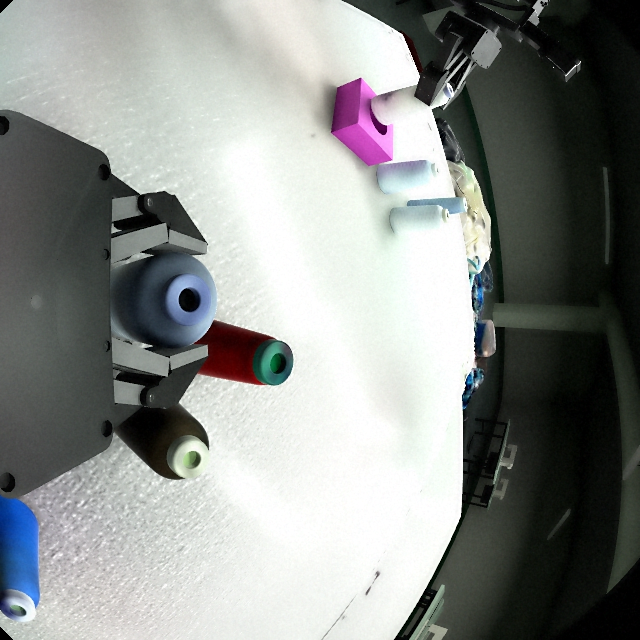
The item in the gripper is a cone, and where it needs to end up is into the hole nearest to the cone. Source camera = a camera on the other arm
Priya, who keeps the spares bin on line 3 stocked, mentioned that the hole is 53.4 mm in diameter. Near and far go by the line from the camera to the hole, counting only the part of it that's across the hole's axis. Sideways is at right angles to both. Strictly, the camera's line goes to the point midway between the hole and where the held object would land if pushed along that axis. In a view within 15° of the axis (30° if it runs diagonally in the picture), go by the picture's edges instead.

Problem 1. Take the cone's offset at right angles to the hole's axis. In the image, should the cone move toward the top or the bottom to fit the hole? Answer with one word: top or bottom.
bottom
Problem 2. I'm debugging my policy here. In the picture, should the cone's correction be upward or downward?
Downward
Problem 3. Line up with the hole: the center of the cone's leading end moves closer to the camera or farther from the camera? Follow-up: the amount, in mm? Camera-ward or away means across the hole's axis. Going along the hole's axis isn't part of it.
Hard to tell from this view: probably between 1.0 mm farther and 18.0 mm farther. I'd look again from closer, or from another side.
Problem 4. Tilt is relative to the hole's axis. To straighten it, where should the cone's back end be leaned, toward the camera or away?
It should be leaned away from the camera.
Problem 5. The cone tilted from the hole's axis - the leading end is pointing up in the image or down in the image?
down
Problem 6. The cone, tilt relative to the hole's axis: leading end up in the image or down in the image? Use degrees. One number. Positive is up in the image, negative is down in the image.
-2
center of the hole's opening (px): x=378, y=119
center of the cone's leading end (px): x=380, y=110
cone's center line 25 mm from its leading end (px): x=394, y=106
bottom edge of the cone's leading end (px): x=386, y=125
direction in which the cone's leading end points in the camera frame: [-0.68, -0.11, 0.73]
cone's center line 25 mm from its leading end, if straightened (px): x=395, y=106
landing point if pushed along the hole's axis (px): x=374, y=112
